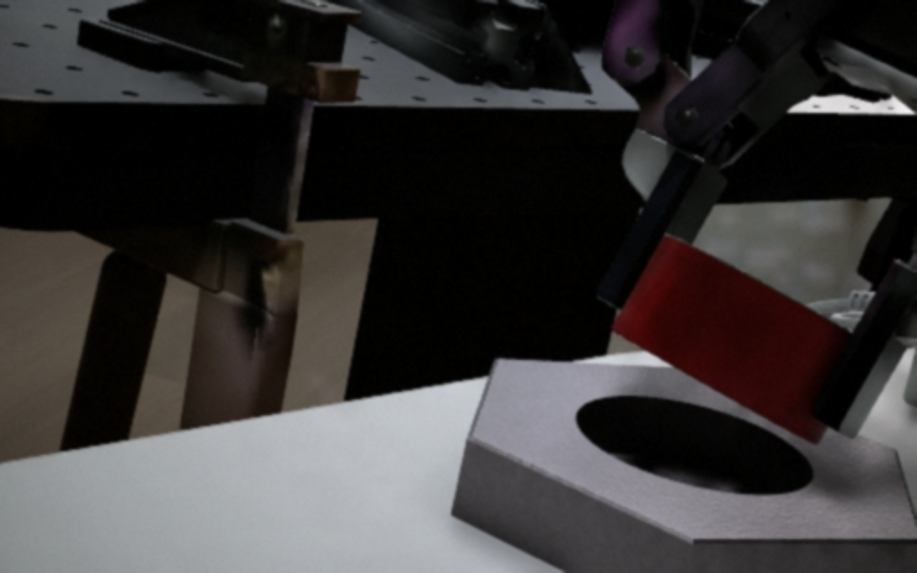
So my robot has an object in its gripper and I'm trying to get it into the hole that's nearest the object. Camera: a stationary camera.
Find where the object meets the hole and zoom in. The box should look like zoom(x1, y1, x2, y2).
zoom(470, 153, 890, 573)
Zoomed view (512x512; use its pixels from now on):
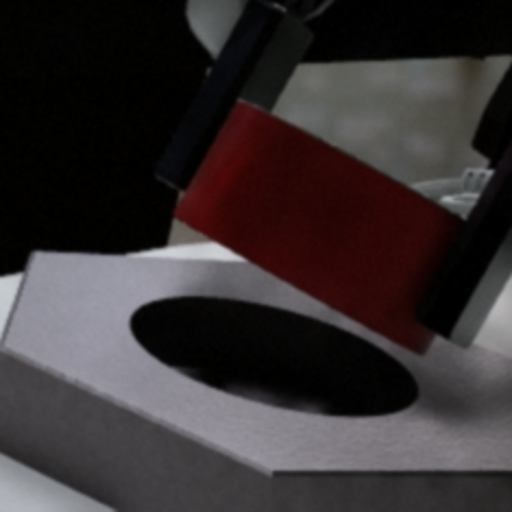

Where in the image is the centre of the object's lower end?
x=296, y=286

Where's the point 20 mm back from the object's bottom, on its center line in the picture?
x=350, y=190

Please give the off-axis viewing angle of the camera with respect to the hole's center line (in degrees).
71°

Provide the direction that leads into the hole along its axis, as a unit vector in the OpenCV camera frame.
[-0.19, 0.94, 0.28]

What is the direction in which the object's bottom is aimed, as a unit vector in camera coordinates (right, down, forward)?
[-0.49, 0.87, 0.03]

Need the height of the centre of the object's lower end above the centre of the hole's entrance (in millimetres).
13.4 mm

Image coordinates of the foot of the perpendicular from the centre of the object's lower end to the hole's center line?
x=290, y=286

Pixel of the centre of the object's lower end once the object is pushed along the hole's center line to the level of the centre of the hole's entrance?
x=279, y=354

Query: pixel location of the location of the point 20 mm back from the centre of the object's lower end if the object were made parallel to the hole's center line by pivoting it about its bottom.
x=322, y=183

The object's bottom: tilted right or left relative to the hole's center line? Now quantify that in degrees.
left, 15°

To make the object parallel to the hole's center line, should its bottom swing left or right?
right

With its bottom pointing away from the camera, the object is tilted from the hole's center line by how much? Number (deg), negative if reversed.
-17

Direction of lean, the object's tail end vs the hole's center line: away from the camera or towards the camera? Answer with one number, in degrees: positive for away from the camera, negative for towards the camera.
17

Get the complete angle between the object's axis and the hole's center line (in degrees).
23°
